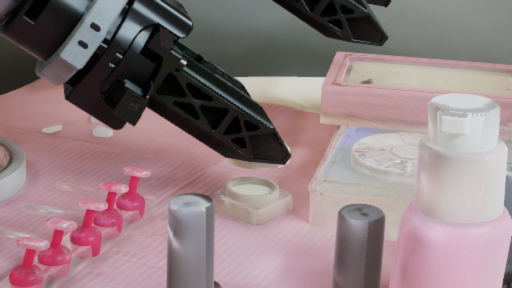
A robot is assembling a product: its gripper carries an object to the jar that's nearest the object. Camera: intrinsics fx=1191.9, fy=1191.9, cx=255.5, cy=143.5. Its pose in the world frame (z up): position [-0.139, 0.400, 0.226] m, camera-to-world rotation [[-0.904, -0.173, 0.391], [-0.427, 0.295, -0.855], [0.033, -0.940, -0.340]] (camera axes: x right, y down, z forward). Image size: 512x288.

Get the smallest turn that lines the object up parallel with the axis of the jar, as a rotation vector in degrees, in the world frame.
[-1, -2, 0]

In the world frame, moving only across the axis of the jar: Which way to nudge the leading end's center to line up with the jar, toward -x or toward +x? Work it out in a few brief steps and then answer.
Move to the right ≈ -2.2 mm, along [-0.91, -0.42, 0.00]
Move further from the camera ≈ -8.5 mm, along [0.42, -0.91, 0.00]
x: -2.2 × -0.91 + -8.5 × 0.42 = -1.6 mm
Answer: -x

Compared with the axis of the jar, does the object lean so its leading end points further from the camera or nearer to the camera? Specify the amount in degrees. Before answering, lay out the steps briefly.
If it were straight, the object would be seen about 69° from end-on
It's seen about 71° from end-on
Its upper end leans 71 - 69 = 2° further from the camera, so its leading end points nearer to the camera
Answer: 2° nearer

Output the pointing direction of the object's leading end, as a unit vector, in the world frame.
[-0.03, 0.02, -1.00]

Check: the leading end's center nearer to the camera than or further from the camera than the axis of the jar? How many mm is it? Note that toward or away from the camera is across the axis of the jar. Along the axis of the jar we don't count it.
8.5 mm further

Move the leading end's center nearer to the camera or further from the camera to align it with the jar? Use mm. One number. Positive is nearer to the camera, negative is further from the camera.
8.5
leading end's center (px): (258, 159)
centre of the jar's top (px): (252, 185)
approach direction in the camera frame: [-0.03, 0.94, 0.34]
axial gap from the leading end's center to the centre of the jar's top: 10.4 mm
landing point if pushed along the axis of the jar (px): (257, 179)
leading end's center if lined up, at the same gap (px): (253, 165)
